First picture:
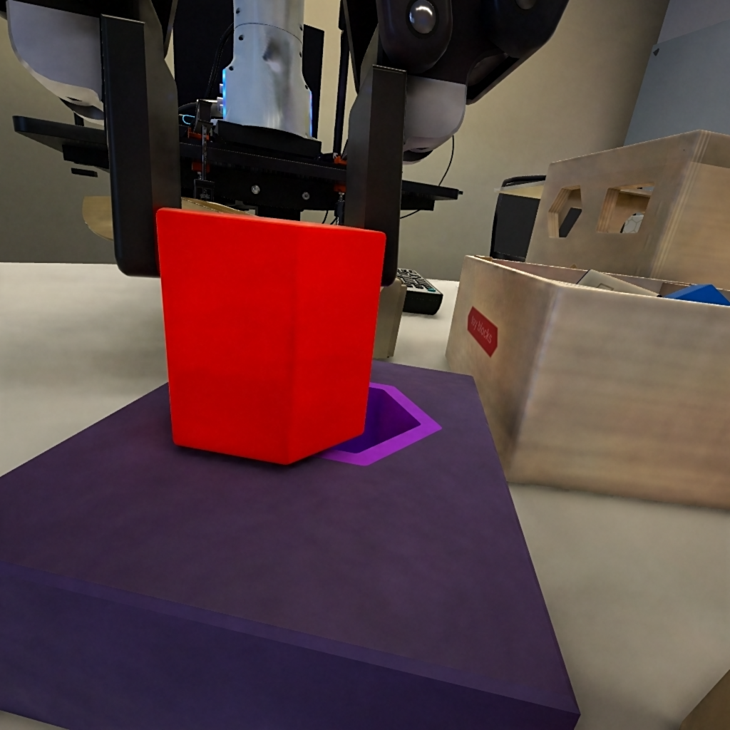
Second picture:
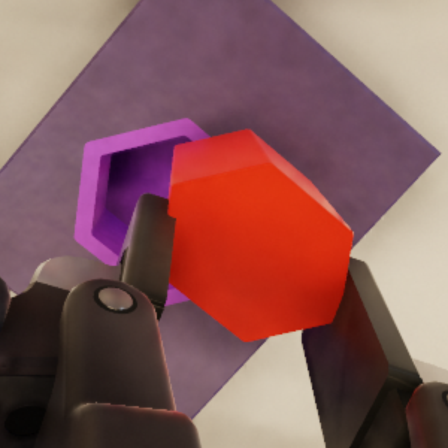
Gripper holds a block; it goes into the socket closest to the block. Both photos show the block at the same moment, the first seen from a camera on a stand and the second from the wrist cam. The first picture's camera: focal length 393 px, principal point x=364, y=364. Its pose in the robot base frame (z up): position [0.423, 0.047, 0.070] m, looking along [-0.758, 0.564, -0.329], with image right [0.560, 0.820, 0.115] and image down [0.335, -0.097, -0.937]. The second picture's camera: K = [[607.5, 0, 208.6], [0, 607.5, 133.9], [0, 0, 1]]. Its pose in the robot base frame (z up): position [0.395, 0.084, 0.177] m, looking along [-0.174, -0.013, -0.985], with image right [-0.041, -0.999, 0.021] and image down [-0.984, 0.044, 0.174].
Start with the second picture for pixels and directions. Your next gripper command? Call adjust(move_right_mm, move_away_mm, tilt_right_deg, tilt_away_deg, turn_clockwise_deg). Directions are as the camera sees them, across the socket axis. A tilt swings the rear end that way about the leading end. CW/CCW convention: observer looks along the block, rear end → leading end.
adjust(-16.8, 4.2, -1, 0, 0)
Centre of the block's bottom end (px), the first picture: x=265, y=418
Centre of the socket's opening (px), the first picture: x=324, y=407
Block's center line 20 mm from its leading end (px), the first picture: x=267, y=326
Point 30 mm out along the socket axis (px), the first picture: x=335, y=284
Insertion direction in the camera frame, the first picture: [-0.12, 0.94, 0.33]
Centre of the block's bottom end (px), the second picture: x=238, y=198
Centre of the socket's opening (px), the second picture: x=173, y=214
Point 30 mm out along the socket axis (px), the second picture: x=168, y=259
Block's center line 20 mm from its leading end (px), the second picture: x=246, y=223
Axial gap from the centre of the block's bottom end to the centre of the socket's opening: 2 mm
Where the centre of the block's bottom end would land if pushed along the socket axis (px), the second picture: x=238, y=195
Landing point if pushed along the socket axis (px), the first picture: x=265, y=428
